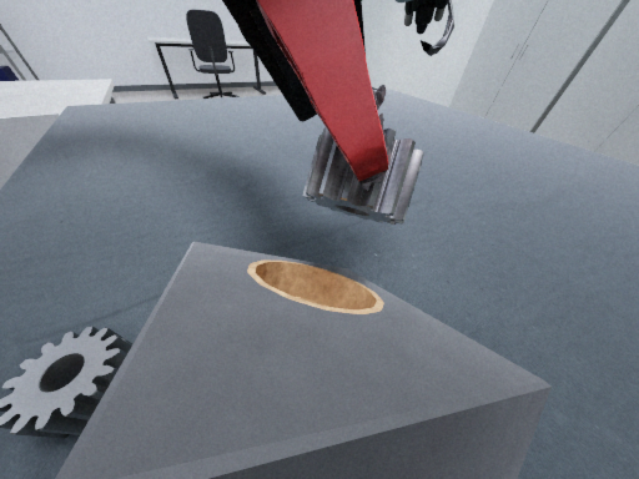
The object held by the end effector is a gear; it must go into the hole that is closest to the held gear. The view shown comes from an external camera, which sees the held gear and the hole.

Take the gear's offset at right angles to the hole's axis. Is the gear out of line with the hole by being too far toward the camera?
No
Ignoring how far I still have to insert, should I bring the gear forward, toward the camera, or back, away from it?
I should bring it forward.
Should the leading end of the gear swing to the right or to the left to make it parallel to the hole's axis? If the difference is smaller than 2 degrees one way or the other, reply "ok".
ok
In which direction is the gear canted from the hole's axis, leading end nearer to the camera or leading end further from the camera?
Nearer
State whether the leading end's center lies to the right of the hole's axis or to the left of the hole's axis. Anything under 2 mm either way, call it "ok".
Right
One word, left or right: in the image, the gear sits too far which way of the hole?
right
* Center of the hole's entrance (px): (316, 281)
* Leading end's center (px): (351, 210)
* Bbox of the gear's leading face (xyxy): [303, 194, 403, 224]
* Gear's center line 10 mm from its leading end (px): (358, 187)
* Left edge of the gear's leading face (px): (303, 197)
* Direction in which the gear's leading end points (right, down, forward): [-0.28, 0.96, 0.04]
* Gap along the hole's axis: 29 mm
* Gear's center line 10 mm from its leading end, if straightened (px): (358, 187)
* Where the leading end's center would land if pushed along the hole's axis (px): (332, 277)
